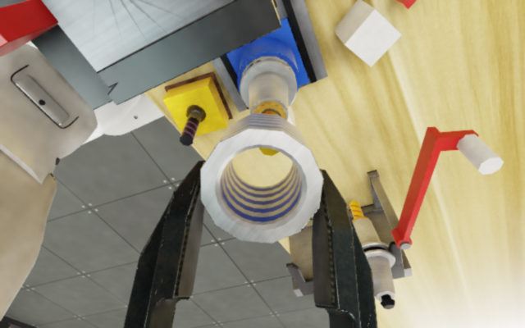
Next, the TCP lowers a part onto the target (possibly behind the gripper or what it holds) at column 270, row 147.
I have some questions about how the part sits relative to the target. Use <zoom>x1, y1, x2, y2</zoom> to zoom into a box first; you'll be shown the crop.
<zoom>150, 80, 330, 260</zoom>
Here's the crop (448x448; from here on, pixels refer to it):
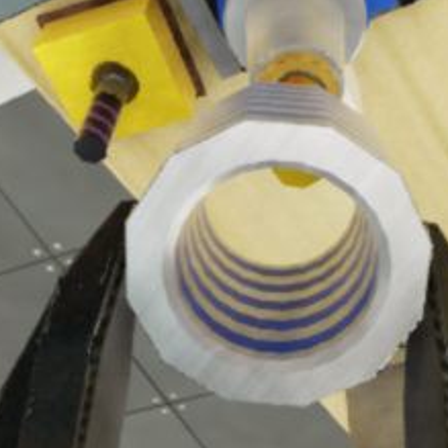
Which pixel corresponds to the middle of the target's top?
(299, 167)
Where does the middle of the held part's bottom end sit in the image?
(280, 192)
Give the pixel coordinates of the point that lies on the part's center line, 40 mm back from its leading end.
(276, 262)
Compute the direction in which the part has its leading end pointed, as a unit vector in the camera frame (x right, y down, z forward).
[0.01, -0.30, 0.96]
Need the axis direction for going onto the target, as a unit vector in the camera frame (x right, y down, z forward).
[0.00, -0.62, 0.78]
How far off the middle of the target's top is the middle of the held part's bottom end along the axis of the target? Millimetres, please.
9.4 mm
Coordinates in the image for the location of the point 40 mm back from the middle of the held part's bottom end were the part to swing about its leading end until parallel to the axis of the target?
(279, 337)
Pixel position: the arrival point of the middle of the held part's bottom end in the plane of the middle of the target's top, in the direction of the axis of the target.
(280, 167)
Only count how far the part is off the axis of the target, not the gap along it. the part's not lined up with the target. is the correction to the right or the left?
to the right
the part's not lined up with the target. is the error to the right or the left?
to the left
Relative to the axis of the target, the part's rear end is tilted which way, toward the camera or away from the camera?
toward
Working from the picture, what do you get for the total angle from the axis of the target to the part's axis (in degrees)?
21 degrees
